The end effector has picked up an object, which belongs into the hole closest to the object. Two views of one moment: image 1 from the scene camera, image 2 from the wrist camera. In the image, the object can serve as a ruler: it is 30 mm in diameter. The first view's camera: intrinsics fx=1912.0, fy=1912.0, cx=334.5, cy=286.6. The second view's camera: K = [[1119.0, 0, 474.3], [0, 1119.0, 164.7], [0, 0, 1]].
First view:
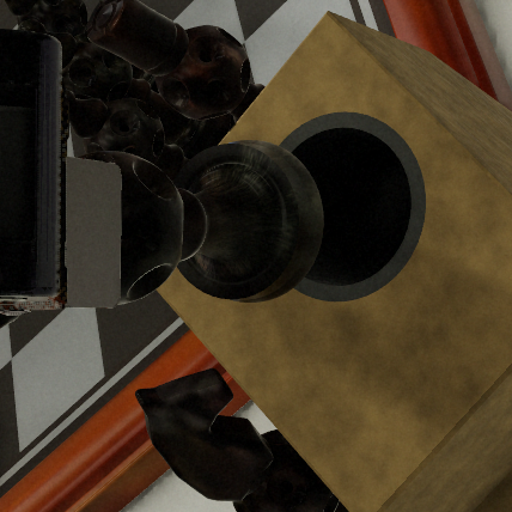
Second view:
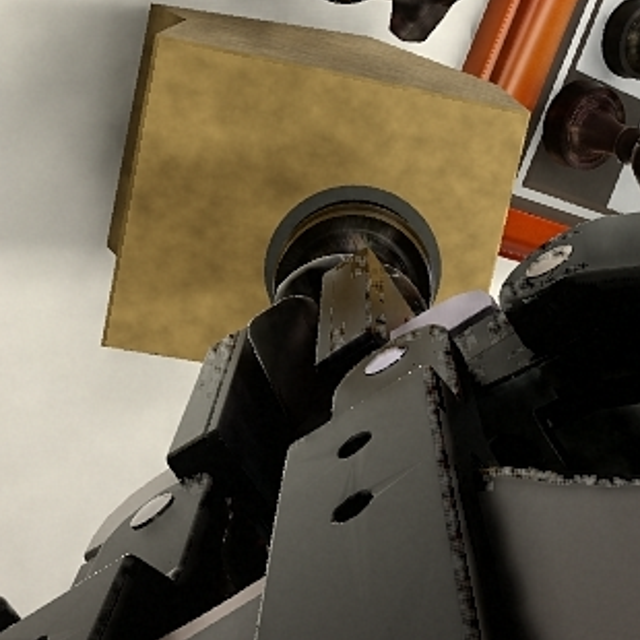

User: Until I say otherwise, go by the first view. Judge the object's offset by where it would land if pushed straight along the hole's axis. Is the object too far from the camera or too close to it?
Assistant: Too far from the camera, by 2 mm.
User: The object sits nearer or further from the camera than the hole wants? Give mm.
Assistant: Further, 2 mm.
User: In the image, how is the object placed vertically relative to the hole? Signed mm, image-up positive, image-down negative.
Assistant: -6 mm
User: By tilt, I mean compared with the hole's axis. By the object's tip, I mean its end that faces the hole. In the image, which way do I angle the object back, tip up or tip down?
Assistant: Tip down
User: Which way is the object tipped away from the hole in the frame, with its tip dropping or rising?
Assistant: rising
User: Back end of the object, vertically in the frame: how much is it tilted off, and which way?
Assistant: 5°, down
